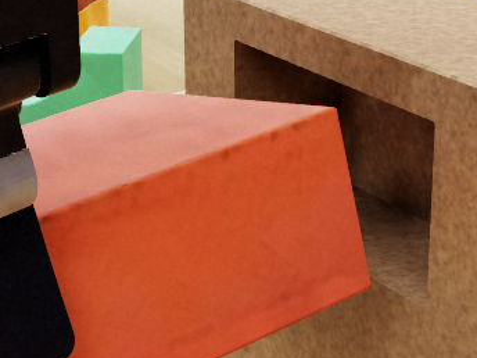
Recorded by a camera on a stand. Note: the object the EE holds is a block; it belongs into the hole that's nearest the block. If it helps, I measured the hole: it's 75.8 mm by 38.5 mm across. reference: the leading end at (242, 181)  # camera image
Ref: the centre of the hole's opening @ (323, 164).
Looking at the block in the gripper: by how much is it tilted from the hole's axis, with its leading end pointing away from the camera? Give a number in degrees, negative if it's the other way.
3
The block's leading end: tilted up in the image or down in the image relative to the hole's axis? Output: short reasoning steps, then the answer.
Leading end at (242, 181)
30 mm back along its center line: (119, 229)
If it were straight, that would be at (108, 206)
The difference has a component of 24.3 px down in the image
At about 5.14 px/mm, that's 24.3 / 5.14 = 4.7 mm
Its tail end leans asin(4.7 / 30) = 9° that way, so its leading end points up in the image
So: up
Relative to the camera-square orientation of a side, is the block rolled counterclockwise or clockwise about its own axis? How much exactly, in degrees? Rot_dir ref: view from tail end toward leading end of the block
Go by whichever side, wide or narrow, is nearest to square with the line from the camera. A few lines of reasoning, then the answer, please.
Across its leading end, its midline runs from (223, 96) to (259, 262)
Square to the camera, that would run from (209, 99) to (273, 262)
So it's rolled about 17° clockwise
So: 17 degrees clockwise
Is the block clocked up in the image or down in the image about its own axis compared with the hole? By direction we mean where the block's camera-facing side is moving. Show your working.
Across its leading end, its midline runs from (223, 96) to (259, 262)
Matched to the hole, that would run from (232, 98) to (251, 259)
So it's rolled about 10° up in the image
So: up
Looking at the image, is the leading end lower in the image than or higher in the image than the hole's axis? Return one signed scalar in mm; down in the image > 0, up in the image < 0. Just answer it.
0.2
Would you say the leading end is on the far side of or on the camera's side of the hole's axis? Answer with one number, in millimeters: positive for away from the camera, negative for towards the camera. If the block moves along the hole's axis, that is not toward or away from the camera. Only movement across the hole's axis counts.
0.2
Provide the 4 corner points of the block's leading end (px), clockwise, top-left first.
(130, 88), (336, 106), (371, 289), (167, 241)
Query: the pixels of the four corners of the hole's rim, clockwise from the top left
(234, 39), (435, 122), (426, 309), (235, 198)
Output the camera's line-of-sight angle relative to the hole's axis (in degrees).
59
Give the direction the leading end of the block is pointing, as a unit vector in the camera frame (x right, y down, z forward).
[0.77, -0.34, 0.55]
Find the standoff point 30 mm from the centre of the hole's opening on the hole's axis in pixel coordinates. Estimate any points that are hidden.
(199, 188)
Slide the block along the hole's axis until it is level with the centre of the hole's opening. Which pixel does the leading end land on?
(323, 166)
